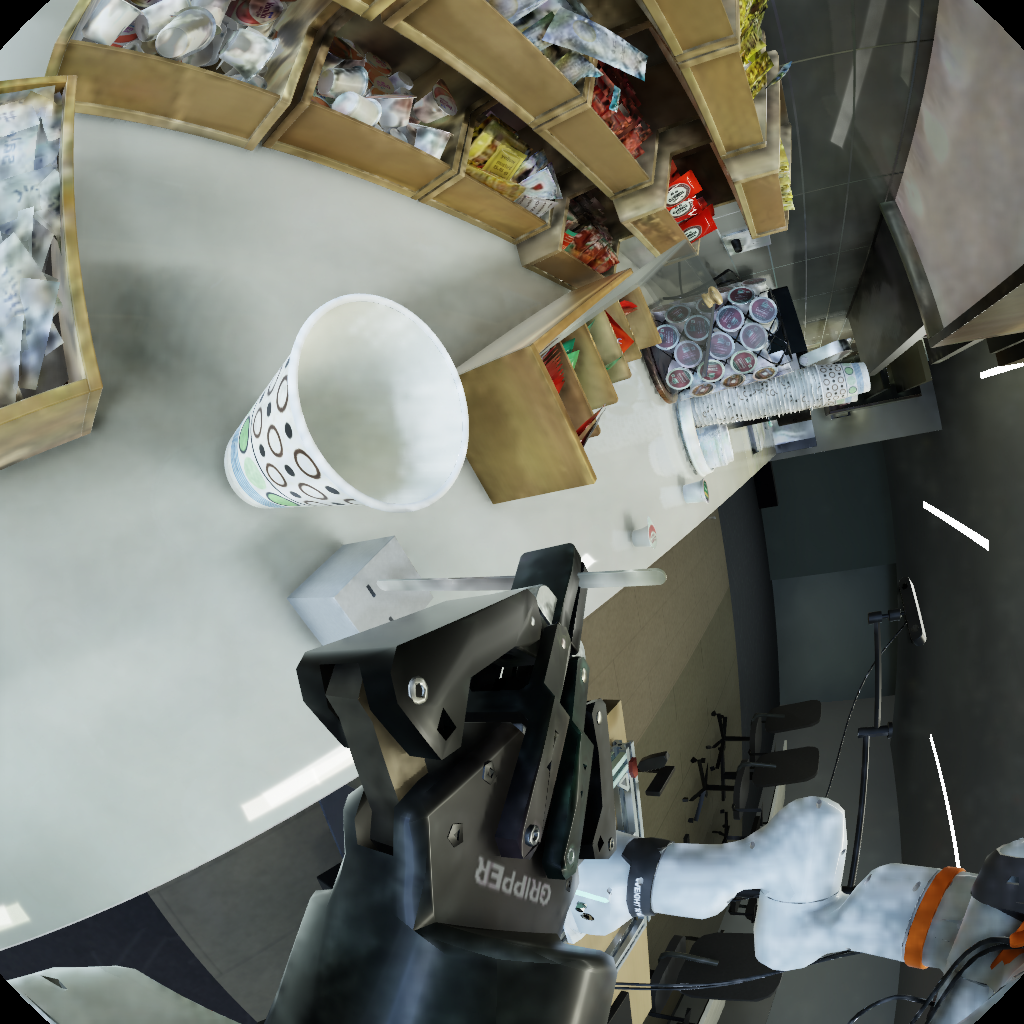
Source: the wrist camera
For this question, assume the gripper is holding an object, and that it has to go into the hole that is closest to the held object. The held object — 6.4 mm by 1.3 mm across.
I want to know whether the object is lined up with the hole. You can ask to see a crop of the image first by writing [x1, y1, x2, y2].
[350, 550, 450, 650]
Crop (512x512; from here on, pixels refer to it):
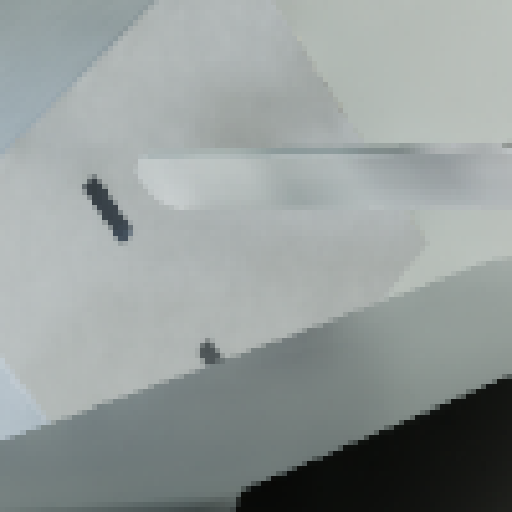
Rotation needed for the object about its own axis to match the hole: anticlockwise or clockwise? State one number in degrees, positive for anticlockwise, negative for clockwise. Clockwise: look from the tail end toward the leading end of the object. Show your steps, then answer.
Across its leading end, its midline runs from x=130, y=157 to x=159, y=201
Matched to the hole, that would run from x=130, y=156 to x=158, y=201
So it's rolled about 1° anticlockwise
Answer: -1
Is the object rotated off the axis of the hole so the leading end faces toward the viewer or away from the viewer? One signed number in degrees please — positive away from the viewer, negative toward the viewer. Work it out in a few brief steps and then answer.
If it were straight, the object would be seen about 38° from end-on
It's seen about 38° from end-on
Its tail end leans 38 - 38 = 0°
Answer: 0
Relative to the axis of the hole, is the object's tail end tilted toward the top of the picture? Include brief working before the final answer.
Leading end at x=144, y=179
30 mm back along its center line: x=358, y=178
If it were straight, that would be at x=353, y=165
The difference has a component of 13.3 px toward the bottom of the picture
At about 11.5 px/mm, that's 13.3 / 11.5 = 1.2 mm
Its tail end leans asin(1.2 / 30) = 2° that way, so its leading end points toward the top of the picture
Answer: no
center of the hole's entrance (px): x=108, y=209
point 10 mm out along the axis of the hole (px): x=170, y=206
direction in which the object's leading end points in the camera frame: [-0.81, 0.11, 0.57]
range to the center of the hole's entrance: 24.0 cm
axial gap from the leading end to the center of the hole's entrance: 5.9 mm
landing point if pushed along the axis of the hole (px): x=108, y=181
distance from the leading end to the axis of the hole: 2.7 mm
